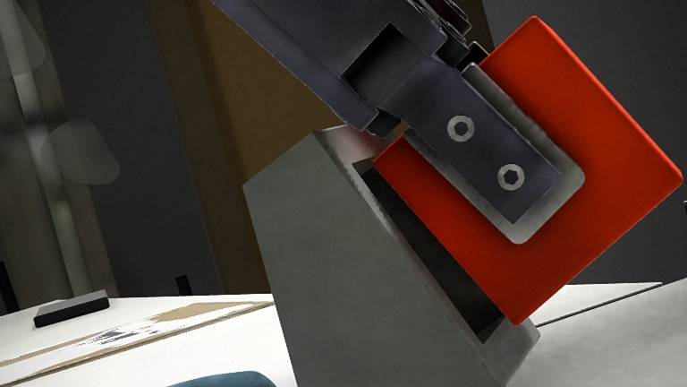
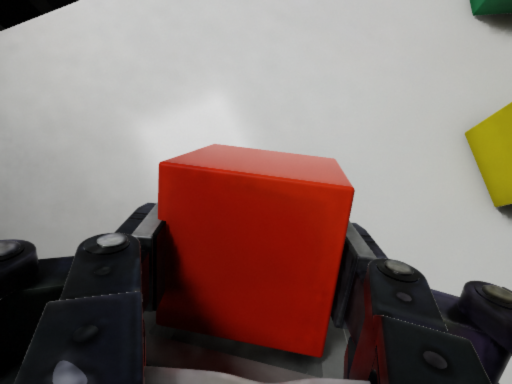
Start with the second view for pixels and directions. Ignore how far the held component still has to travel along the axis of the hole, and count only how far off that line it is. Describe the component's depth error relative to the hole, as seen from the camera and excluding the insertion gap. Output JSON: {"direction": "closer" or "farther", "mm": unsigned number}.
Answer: {"direction": "farther", "mm": 2.2}

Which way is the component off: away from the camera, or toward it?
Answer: away

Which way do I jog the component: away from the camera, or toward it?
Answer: toward

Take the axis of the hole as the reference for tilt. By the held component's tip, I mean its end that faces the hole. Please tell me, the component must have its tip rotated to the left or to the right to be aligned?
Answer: To the left.

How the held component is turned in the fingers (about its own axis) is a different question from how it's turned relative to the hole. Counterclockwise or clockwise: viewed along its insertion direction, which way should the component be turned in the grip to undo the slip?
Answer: It should be turned counterclockwise in the grip.

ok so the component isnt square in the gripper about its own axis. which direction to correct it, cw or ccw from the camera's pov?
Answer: ccw

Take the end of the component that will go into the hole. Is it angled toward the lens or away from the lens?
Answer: Away from the lens

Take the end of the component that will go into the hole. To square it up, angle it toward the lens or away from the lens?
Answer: Toward the lens

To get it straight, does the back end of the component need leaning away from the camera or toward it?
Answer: Away from the camera
